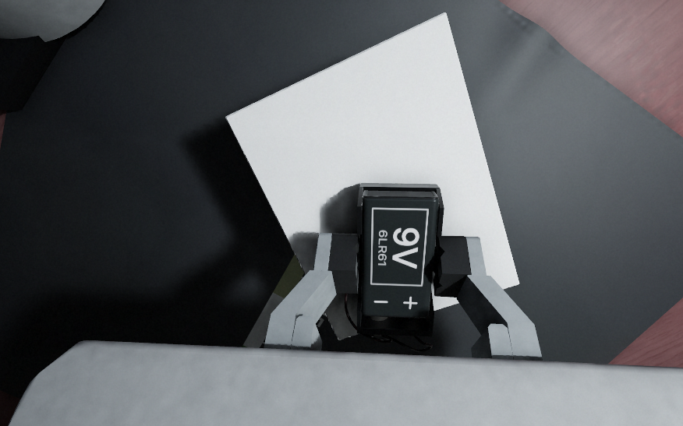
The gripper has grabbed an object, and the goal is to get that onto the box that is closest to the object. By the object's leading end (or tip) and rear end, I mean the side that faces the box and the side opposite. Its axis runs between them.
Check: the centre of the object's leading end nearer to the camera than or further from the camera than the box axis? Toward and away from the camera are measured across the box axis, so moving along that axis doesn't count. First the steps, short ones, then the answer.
Leading end at (395, 250), box at (382, 206)
Gap along the axis ≈ 1.9 mm
Pushed straight on, it lands at (395, 248)
Its miss has a component of 42.9 px further from the camera
Scale that way ≈ 2.34 px/mm
Offset = 42.9 / 2.34 = 18.3 mm
Answer: Further
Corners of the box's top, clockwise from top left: (223, 116), (446, 9), (521, 285), (338, 342)
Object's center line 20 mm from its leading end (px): (397, 270)
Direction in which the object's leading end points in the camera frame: [0.07, -0.36, 0.93]
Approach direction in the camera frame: [0.06, -0.37, 0.93]
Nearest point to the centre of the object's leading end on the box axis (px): (382, 207)
